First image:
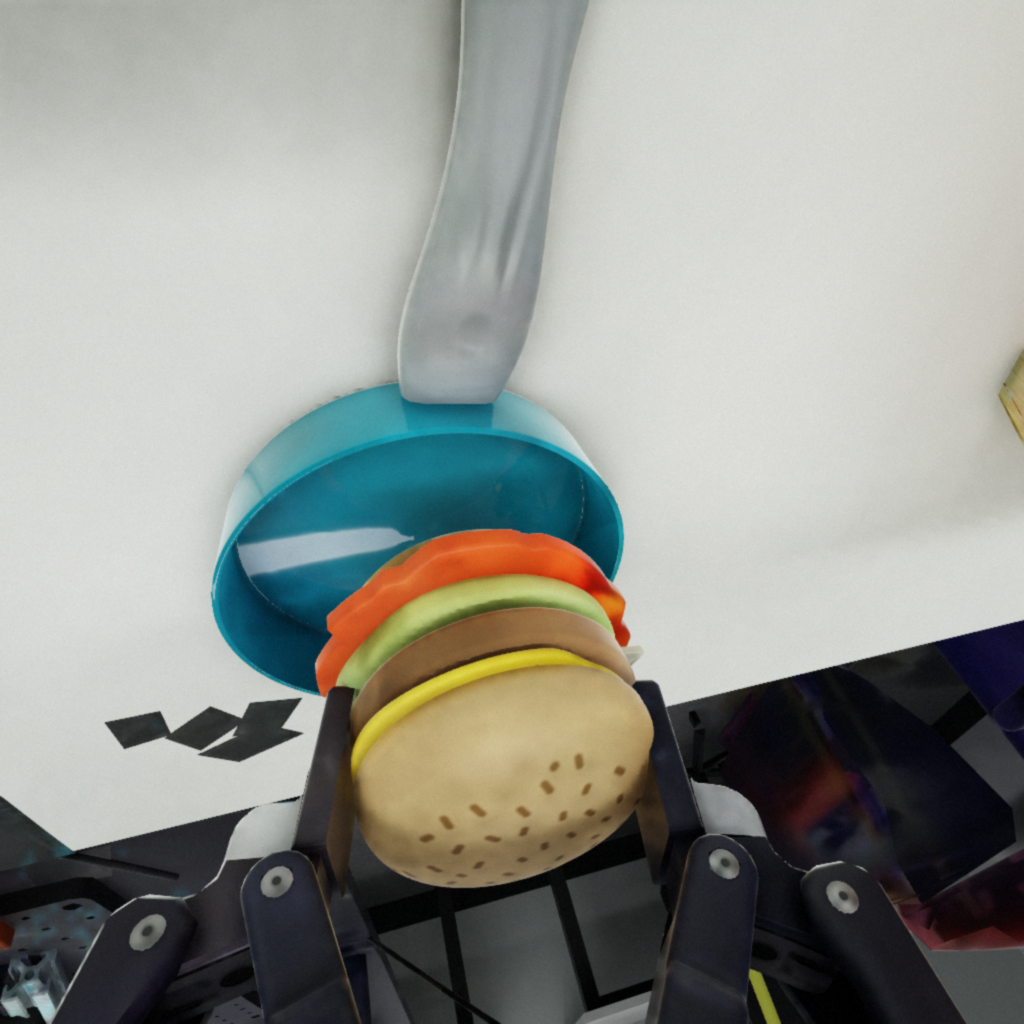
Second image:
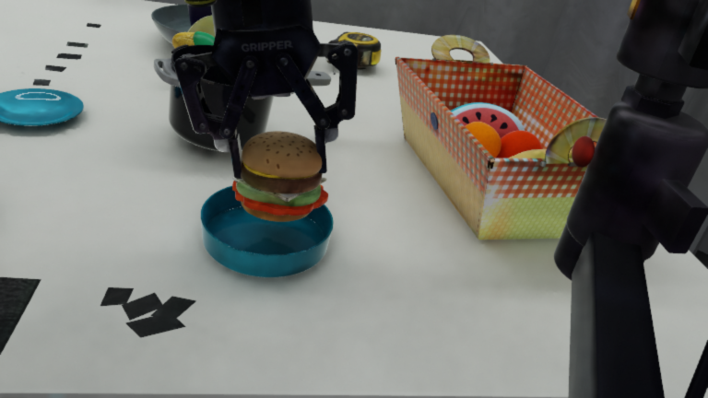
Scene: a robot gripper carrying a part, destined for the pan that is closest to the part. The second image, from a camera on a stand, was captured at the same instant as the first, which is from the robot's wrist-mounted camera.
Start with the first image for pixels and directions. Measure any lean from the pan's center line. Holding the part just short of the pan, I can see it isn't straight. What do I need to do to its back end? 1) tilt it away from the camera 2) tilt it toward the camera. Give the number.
1

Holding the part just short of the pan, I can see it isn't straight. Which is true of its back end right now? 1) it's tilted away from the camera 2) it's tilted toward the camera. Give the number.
2

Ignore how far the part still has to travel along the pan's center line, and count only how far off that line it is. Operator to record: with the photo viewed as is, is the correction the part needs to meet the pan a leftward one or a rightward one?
Leftward

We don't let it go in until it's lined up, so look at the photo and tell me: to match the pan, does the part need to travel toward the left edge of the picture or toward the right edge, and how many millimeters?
Toward the left edge, 6 mm

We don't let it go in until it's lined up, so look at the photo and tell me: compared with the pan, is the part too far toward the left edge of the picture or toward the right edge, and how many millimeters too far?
Toward the right edge, 6 mm

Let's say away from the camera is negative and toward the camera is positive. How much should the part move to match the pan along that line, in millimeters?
-1 mm
